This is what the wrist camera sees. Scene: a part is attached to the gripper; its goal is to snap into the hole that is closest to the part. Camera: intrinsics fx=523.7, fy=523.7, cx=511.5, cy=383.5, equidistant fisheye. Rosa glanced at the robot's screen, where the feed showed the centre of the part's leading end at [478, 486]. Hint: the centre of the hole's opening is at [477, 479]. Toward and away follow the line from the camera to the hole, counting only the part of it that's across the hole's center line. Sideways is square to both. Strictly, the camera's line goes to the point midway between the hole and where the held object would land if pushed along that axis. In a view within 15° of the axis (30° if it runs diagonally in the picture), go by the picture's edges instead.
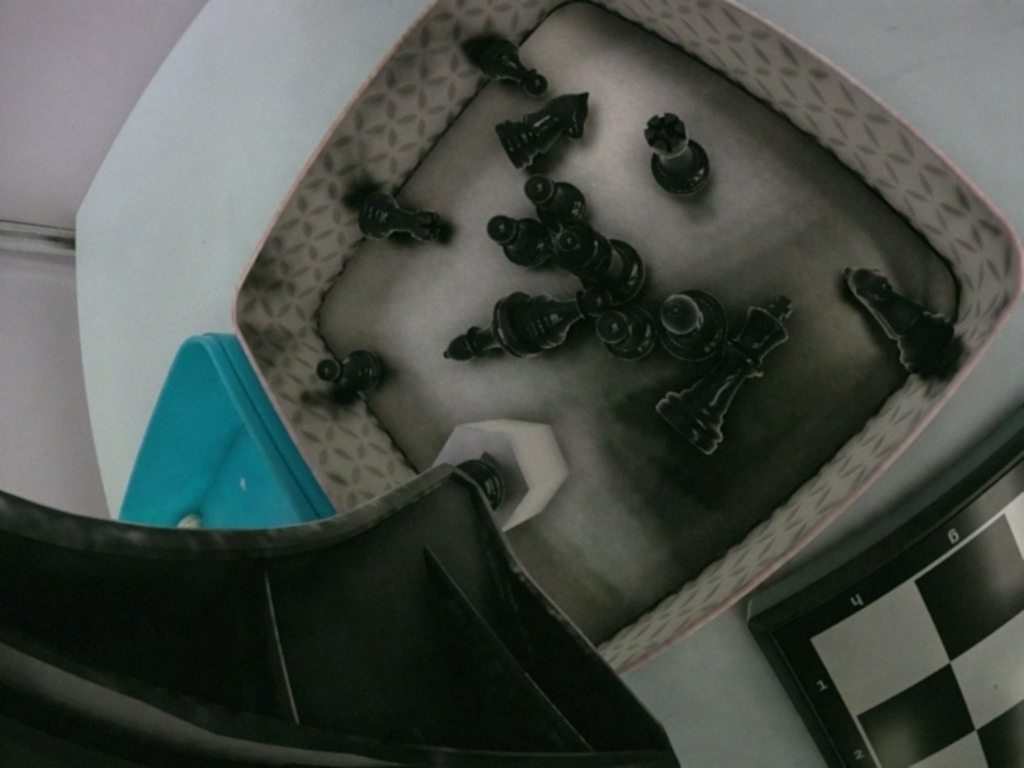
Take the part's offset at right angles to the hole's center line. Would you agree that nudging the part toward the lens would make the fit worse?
Yes
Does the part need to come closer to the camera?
No.
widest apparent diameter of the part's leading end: 58 px
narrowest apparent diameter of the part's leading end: 49 px
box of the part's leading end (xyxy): [453, 458, 505, 514]
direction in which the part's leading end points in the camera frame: [0.42, -0.08, 0.90]
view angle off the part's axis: 33°
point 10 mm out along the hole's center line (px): [457, 485]
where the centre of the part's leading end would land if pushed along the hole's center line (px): [481, 485]
